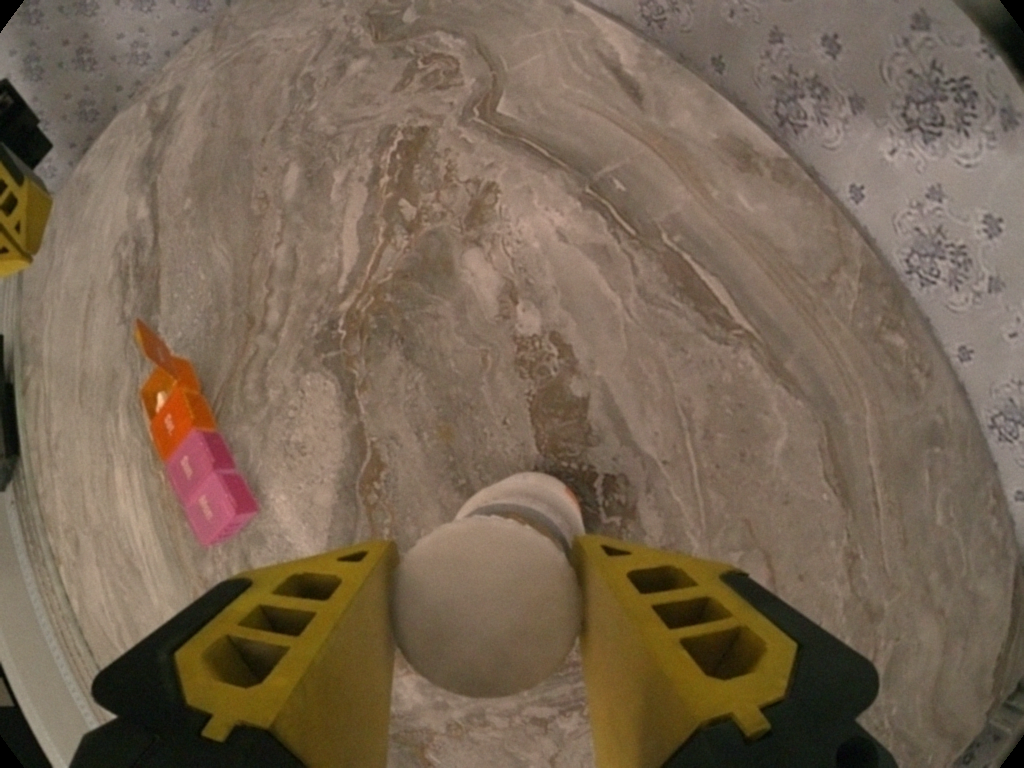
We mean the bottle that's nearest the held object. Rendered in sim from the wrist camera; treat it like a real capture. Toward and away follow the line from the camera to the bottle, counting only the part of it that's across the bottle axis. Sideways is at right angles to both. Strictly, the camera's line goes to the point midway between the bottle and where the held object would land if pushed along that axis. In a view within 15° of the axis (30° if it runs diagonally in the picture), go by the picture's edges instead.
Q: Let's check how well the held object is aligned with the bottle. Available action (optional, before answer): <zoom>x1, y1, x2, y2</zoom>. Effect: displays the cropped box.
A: <zoom>350, 460, 600, 710</zoom>
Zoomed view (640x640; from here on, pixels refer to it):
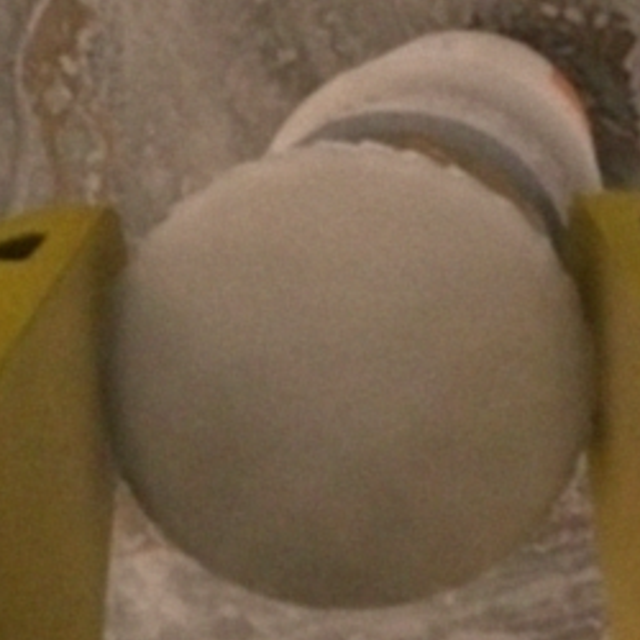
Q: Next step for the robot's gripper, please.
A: Tilt the held object's back end 5° left and 12° farther from the camera, pivoting on its leading end. Move the held object 6 mm closer to the camera. Then push it straight on.
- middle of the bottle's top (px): x=401, y=276
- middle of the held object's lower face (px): x=346, y=355
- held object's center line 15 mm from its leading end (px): x=345, y=392
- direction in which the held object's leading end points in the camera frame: [-0.05, 0.30, 0.95]
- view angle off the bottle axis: 18°
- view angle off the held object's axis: 12°
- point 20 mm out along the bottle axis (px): x=368, y=338
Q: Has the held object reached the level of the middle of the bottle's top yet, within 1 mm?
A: no
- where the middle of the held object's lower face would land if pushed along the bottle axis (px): x=368, y=317
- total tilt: 14°
